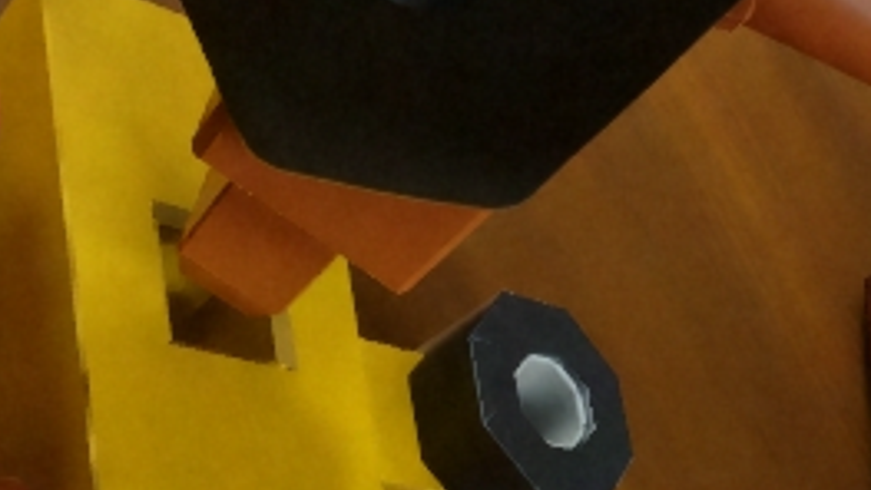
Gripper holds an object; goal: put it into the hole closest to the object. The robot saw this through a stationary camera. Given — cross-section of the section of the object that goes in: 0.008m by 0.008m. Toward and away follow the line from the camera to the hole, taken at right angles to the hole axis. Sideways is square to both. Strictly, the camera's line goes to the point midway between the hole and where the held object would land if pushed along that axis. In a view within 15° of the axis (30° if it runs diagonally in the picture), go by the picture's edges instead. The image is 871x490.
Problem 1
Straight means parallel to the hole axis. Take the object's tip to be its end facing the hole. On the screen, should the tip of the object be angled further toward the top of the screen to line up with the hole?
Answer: Yes

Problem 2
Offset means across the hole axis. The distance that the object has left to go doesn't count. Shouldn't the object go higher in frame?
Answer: No

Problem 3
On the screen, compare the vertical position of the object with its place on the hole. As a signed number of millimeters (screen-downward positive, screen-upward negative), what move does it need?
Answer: +1 mm

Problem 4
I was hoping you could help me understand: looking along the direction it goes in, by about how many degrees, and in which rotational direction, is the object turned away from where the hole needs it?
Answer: 26° clockwise

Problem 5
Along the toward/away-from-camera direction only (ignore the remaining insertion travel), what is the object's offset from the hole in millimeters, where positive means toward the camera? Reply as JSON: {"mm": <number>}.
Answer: {"mm": 1}

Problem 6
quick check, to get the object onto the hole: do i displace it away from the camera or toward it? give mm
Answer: away from the camera, 1 mm
